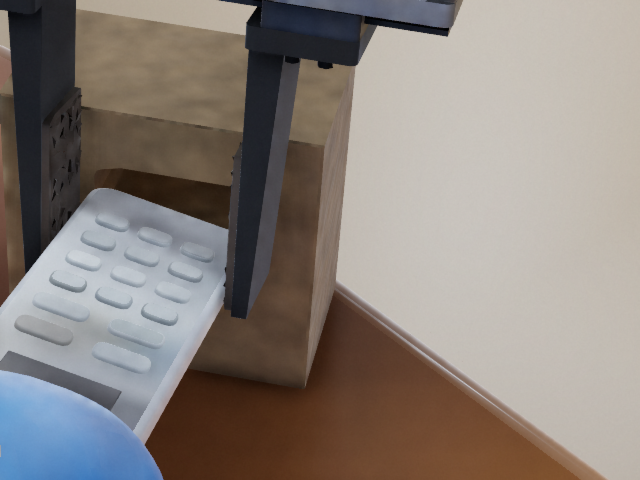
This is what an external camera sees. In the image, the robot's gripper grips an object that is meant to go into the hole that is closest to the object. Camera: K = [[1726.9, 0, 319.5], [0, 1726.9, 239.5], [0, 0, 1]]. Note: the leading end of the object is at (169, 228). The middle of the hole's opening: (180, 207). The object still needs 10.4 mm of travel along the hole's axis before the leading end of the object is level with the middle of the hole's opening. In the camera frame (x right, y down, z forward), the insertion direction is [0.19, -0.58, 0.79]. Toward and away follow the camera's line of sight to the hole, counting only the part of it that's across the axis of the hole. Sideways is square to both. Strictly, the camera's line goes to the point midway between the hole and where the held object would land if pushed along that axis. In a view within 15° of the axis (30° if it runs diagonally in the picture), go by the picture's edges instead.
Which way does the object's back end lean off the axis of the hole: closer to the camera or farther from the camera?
Closer
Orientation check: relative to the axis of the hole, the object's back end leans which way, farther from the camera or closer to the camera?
Closer
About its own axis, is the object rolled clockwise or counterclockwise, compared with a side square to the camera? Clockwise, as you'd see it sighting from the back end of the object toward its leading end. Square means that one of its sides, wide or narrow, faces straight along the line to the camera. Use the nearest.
Counterclockwise
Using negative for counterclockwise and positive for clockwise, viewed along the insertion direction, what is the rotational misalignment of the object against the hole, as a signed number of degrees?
+10.6°
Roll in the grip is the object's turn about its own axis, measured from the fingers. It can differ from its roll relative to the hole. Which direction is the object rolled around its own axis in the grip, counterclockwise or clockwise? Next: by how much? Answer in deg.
11.1 deg clockwise
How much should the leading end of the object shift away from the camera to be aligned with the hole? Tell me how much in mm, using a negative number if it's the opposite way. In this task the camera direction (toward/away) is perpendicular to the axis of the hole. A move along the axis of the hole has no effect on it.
-0.2
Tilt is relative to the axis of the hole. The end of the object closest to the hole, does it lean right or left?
It leans right.
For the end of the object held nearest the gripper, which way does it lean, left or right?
left
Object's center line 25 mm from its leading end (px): (144, 265)
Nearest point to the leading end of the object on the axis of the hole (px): (170, 228)
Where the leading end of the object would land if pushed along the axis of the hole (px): (178, 207)
